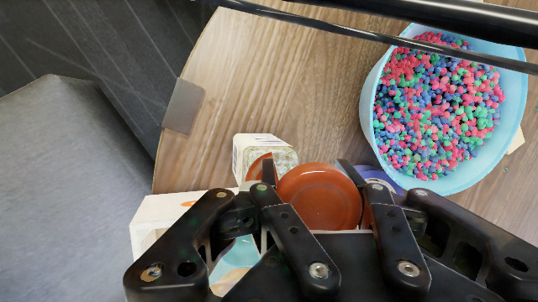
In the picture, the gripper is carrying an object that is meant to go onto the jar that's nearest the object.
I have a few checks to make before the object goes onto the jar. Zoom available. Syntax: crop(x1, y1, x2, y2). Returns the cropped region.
crop(200, 110, 380, 290)
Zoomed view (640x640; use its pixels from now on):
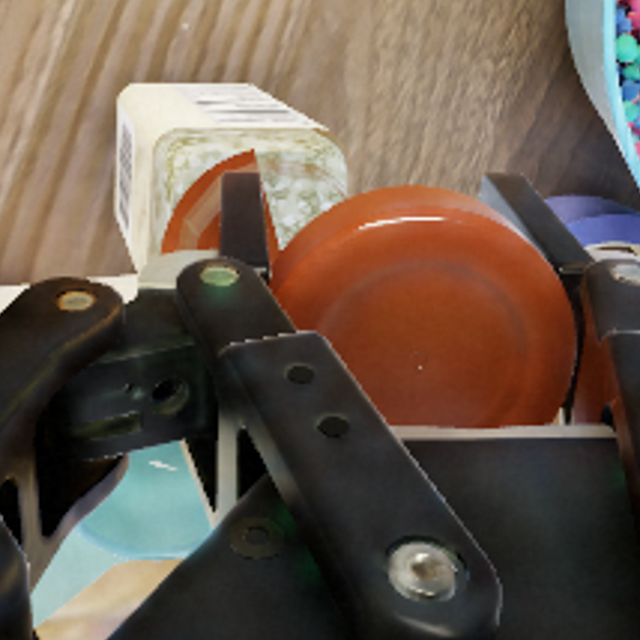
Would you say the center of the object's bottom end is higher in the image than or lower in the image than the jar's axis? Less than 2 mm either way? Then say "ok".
higher
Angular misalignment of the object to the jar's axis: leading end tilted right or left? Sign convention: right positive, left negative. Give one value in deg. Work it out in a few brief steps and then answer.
Leading end at [402, 326]
10 mm back along its center line: [416, 356]
If it were straight, that would be at [430, 353]
The difference has a component of 13.9 px left
At about 6.64 px/mm, that's 13.9 / 6.64 = 2.1 mm
Its tail end leans asin(2.1 / 10) = 12° that way, so its leading end points right
Final answer: 12
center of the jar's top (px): [285, 270]
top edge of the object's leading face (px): [408, 183]
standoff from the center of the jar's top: 36.3 mm
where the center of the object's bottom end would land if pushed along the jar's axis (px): [324, 251]
